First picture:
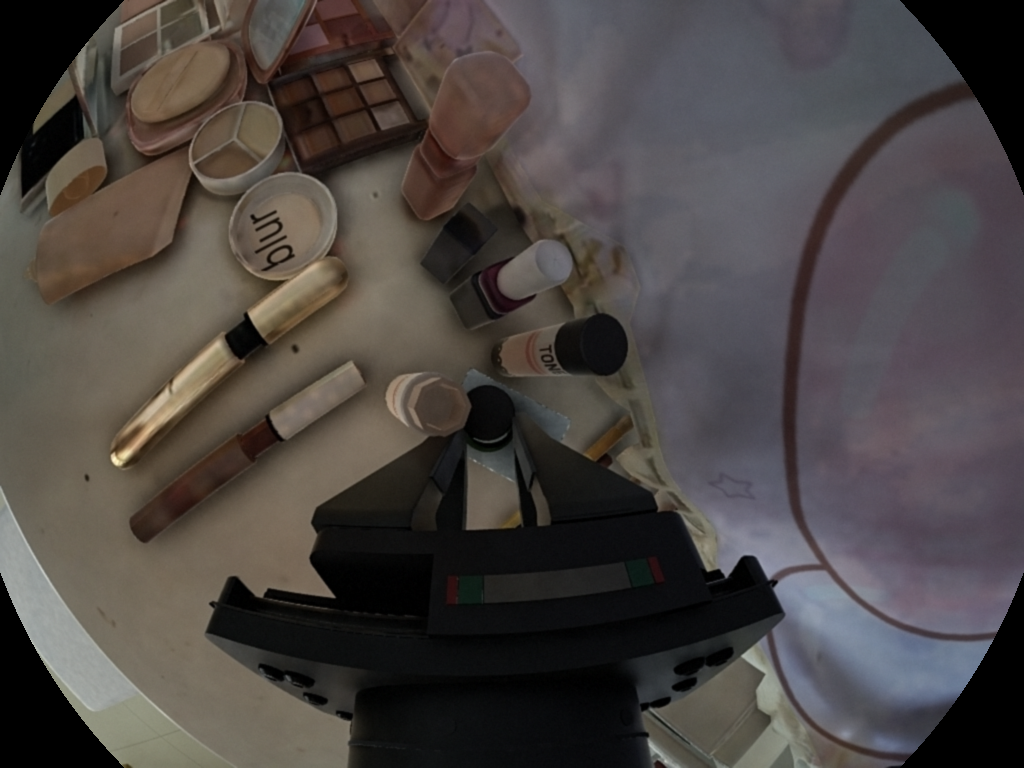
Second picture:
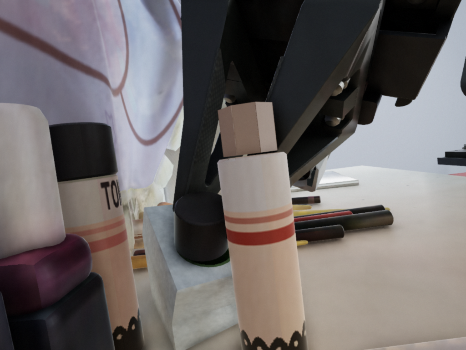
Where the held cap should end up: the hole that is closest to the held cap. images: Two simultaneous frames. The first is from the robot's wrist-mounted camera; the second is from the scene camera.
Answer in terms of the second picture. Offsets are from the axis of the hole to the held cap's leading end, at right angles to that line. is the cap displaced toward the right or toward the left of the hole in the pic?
toward the left
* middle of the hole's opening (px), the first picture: (487, 423)
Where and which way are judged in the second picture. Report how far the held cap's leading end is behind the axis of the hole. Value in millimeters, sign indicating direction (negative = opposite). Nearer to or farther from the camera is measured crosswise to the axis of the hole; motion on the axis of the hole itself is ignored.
-1.6
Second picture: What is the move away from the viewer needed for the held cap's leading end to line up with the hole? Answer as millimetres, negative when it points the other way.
1.6
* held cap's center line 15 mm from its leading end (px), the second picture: (203, 208)
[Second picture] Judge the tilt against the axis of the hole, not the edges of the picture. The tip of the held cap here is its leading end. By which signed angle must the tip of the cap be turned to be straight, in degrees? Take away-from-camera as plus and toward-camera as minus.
-3°
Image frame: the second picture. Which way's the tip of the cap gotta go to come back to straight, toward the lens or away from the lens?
Toward
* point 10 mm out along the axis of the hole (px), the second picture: (210, 222)
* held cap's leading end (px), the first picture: (488, 417)
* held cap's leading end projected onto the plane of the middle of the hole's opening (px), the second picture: (201, 246)
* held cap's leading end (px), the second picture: (202, 242)
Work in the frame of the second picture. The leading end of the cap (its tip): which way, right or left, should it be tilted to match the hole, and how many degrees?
Left, 5°
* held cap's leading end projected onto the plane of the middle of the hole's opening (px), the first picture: (488, 418)
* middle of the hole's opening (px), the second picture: (206, 244)
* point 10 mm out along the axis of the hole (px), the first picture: (485, 423)
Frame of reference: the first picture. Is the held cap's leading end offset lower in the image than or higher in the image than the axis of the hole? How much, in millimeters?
higher, 2.2 mm
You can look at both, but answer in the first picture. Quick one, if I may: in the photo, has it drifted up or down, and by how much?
Up, 2.2 mm
